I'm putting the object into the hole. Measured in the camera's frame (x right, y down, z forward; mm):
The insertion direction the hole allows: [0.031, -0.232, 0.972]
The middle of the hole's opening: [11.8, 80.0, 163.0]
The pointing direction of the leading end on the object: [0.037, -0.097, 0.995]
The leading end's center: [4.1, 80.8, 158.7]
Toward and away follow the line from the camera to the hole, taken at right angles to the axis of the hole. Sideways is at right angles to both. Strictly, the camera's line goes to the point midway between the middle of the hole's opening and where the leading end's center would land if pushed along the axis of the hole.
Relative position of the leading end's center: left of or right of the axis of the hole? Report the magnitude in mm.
left, 8 mm
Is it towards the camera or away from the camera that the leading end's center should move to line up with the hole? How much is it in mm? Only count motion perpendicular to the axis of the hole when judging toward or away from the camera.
0 mm
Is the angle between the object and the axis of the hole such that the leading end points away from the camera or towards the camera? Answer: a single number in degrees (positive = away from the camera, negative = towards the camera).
8
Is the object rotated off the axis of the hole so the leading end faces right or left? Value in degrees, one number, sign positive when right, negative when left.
0
